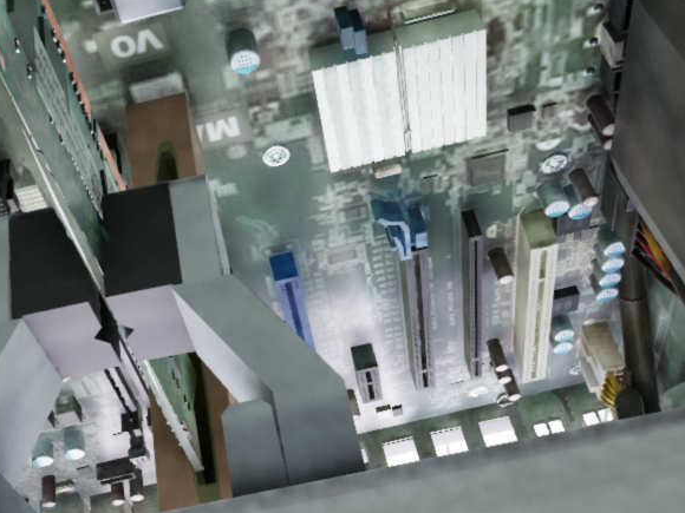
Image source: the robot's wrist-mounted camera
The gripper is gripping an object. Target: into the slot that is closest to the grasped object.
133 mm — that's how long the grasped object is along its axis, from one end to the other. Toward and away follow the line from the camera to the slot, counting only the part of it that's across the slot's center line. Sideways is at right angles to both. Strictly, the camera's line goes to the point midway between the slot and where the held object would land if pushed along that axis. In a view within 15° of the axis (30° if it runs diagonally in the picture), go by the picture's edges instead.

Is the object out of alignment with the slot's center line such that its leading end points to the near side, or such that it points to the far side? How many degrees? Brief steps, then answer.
Leading end at (189, 396)
50 mm back along its center line: (135, 278)
If it were straight, that would be at (119, 243)
The difference has a component of 36.2 px to the near side
At about 4.82 px/mm, that's 36.2 / 4.82 = 7.5 mm
Its rear end leans asin(7.5 / 50) = 9° that way, so its leading end points to the far side
Answer: 9° to the far side
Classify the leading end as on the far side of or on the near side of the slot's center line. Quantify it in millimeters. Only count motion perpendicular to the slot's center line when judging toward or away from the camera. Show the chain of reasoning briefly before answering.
Leading end at (189, 396), slot at (194, 408)
Gap along the axis ≈ 4.5 mm
Pushed straight in, it lands at (194, 407)
Its miss has a component of 1.6 px to the far side
Scale that way ≈ 4.31 px/mm
Offset = 1.6 / 4.31 = 0.4 mm
Answer: 0.4 mm to the far side
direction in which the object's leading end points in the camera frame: [0.13, 0.53, 0.84]
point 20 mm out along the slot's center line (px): (170, 357)
